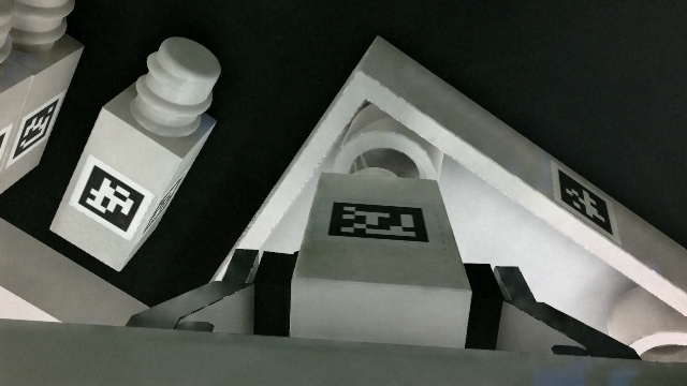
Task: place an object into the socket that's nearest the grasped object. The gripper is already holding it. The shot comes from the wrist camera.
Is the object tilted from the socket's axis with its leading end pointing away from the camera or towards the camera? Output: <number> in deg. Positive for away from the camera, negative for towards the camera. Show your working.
Leading end at [374, 198]
50 mm back along its center line: [374, 269]
If it were straight, that would be at [336, 308]
The difference has a component of 42.9 px towards the camera
At about 3.28 px/mm, that's 42.9 / 3.28 = 13.1 mm
Its tail end leans asin(13.1 / 50) = 15° that way, so its leading end points away from the camera
=> +15

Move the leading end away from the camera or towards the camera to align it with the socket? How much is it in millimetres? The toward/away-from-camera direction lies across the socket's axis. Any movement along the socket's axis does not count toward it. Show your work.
Leading end at [374, 198], socket at [386, 182]
Gap along the axis ≈ 4.8 mm
Pushed straight in, it lands at [376, 190]
Its miss has a component of 10.1 px away from the camera
Scale that way ≈ 2.79 px/mm
Offset = 10.1 / 2.79 = 3.6 mm
=> Towards, 3.6 mm

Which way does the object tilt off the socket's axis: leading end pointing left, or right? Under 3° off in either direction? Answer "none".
Left

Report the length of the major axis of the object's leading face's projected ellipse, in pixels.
67 px

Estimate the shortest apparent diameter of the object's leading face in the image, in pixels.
63 px

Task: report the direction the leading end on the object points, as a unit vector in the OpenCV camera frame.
[0.04, -0.31, 0.95]
